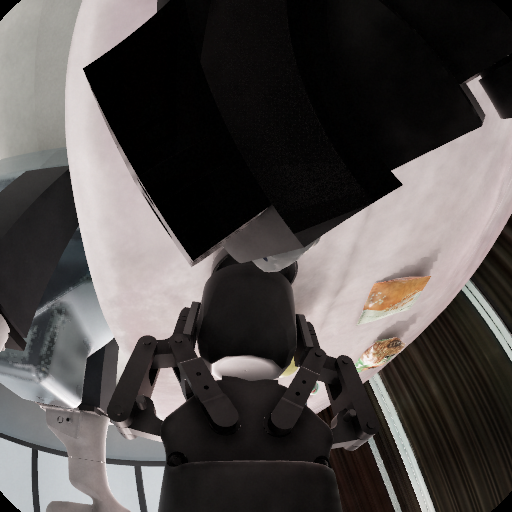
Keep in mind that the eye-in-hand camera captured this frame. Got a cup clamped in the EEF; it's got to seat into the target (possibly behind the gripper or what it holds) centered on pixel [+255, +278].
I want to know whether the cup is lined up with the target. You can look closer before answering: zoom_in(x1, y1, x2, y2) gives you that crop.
zoom_in(70, 180, 310, 420)
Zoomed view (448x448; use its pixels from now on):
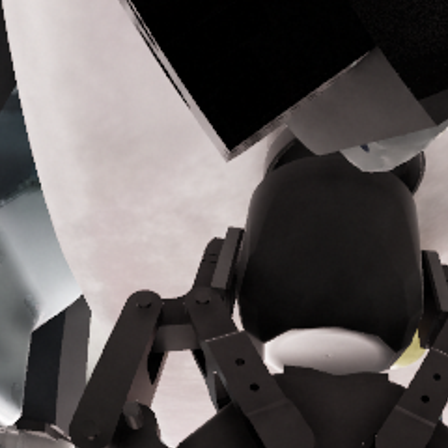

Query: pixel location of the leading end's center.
(332, 221)

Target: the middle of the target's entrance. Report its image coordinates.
(346, 184)

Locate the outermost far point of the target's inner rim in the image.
(359, 229)

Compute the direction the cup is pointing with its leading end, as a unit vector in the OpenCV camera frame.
[0.00, -0.59, 0.81]

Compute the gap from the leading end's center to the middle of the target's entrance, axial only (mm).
25

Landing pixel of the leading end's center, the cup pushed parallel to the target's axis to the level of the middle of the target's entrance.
(321, 182)

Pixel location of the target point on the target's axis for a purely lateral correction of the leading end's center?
(359, 222)

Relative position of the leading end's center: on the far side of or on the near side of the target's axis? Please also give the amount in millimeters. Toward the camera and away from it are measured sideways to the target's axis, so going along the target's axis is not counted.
6 mm to the near side

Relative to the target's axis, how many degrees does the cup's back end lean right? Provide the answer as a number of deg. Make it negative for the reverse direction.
-12.0

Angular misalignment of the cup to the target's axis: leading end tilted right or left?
Right

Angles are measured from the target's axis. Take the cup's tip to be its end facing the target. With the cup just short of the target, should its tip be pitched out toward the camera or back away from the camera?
Out toward the camera

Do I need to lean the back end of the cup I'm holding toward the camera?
No.

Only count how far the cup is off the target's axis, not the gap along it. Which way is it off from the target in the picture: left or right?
Left
